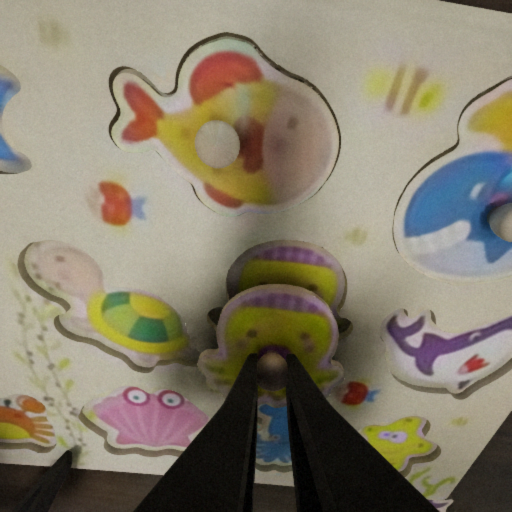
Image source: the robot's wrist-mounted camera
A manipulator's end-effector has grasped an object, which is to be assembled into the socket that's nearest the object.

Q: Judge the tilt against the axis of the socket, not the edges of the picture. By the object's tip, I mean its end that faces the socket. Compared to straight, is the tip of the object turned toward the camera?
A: No

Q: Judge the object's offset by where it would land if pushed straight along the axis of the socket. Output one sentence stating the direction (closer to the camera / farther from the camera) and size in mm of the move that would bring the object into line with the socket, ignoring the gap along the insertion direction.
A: Move it 13.7 mm closer to the camera.

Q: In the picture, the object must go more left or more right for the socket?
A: More right

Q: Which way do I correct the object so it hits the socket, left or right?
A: right

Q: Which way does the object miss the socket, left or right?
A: left
